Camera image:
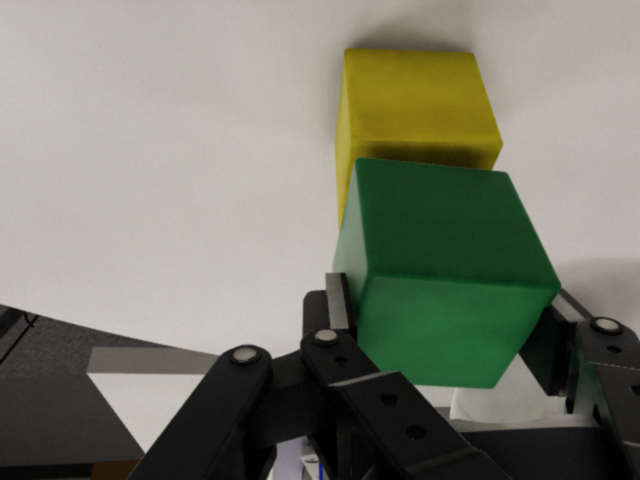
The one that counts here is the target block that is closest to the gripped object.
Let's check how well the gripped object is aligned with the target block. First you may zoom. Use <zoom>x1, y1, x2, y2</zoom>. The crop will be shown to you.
<zoom>200, 40, 560, 400</zoom>
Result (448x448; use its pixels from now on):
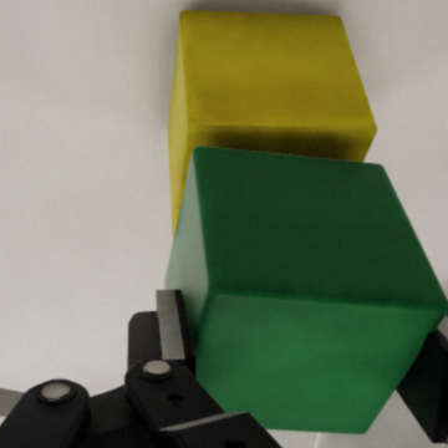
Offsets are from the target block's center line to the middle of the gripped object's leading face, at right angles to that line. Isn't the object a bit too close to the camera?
No
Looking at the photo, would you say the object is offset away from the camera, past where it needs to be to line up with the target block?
Yes
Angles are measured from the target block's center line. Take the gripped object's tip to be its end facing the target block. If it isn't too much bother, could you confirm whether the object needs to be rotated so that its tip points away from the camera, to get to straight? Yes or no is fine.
No
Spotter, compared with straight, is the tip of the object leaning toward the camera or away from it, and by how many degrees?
Away from the camera, 10°
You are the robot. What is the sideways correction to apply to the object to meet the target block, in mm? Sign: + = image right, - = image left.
+1.6 mm
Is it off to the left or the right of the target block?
left
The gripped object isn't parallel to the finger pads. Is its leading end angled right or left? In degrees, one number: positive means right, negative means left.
+1
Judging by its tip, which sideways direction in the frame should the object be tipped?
Right
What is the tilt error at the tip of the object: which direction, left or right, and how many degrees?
Left, 3°
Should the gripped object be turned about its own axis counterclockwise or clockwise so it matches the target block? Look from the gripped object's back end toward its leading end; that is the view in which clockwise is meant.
counterclockwise
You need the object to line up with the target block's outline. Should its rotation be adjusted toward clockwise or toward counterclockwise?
It should be adjusted toward counterclockwise.
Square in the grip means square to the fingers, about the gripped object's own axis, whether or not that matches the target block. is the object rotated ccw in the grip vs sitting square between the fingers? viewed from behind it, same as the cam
no
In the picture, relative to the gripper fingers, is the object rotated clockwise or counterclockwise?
It's rotated clockwise.
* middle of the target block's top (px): (266, 192)
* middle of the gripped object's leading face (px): (265, 225)
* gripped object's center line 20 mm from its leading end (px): (277, 277)
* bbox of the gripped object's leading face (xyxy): [163, 141, 384, 292]
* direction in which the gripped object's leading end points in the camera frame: [-0.02, -0.68, 0.73]
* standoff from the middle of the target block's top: 9.4 mm
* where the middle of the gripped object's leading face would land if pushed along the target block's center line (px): (261, 199)
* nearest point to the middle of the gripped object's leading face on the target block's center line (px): (270, 217)
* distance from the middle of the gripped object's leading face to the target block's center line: 3.5 mm
